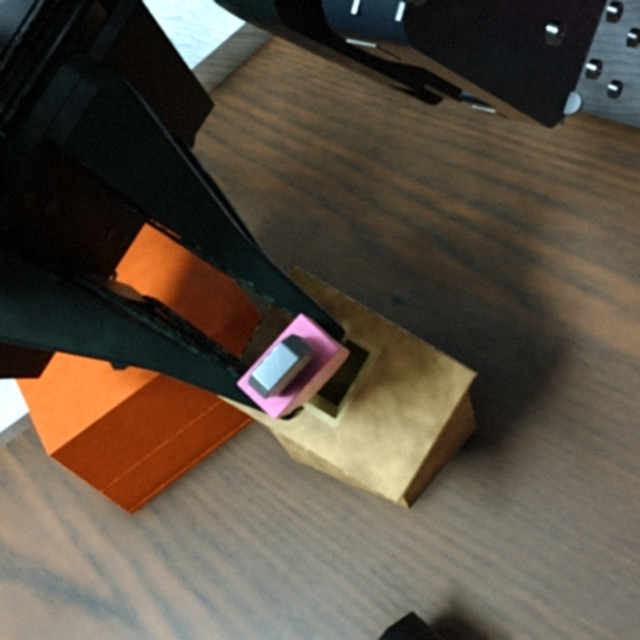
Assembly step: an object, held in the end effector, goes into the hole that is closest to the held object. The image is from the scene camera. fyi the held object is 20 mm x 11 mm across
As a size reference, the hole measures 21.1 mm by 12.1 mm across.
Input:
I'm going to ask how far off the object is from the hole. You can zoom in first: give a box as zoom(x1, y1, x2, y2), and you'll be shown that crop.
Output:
zoom(190, 270, 420, 500)
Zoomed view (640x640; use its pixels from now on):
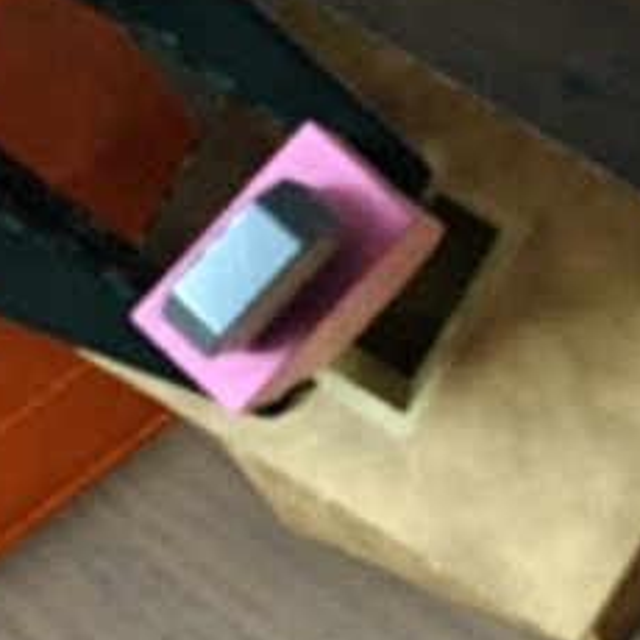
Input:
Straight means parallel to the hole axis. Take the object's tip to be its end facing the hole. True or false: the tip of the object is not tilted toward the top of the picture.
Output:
True
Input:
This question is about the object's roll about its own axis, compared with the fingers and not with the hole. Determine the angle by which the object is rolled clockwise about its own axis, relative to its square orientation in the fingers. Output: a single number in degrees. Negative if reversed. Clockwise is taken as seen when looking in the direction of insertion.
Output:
10
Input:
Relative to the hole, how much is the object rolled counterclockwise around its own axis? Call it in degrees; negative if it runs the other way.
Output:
-12
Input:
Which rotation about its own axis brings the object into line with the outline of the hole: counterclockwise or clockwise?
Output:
counterclockwise
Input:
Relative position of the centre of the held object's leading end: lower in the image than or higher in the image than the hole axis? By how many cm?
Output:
higher, 0.34 cm
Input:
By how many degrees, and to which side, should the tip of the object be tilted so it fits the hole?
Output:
3° to the left
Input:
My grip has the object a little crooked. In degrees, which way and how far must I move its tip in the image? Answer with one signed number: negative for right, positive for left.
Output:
3°
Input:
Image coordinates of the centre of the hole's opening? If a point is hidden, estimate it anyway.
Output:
[407, 295]
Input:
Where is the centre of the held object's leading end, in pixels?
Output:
[339, 269]
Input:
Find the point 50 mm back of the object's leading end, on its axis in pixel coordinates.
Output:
[258, 268]
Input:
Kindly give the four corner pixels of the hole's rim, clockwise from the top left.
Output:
[408, 174], [513, 236], [405, 416], [302, 354]
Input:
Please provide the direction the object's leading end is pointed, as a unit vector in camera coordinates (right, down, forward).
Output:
[0.10, 0.07, 0.99]
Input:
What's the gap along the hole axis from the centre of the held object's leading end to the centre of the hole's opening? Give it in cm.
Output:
Can't tell exactly from nearly end-on: roughly 0.00 to 1.50 cm. A side view would settle it.
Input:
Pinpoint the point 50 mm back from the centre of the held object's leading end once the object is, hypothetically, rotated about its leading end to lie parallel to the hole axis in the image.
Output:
[292, 337]
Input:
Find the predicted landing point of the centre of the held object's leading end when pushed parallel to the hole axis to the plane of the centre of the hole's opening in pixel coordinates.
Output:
[345, 261]
